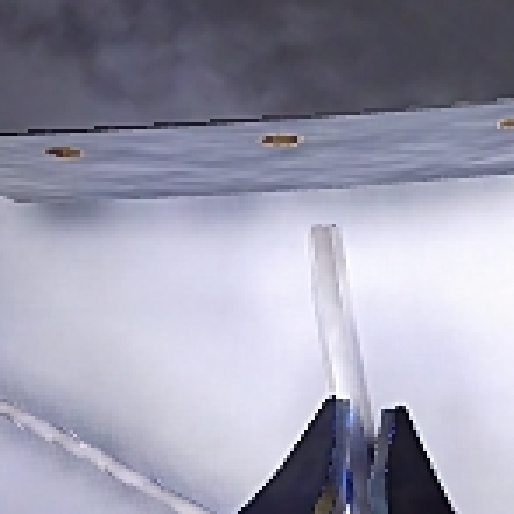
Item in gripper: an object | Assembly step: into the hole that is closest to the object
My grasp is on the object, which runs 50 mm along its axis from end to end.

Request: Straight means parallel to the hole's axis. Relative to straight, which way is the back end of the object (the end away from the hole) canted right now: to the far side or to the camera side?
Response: Camera side
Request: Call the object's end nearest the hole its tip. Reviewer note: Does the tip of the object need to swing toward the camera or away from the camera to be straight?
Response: The tip needs to swing 10° toward the camera.
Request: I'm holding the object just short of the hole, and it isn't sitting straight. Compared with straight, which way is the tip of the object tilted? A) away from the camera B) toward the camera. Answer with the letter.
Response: A
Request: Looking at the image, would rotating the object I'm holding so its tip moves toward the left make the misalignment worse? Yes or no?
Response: Yes
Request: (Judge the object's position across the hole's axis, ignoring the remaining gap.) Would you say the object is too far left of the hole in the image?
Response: No
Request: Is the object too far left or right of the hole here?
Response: right
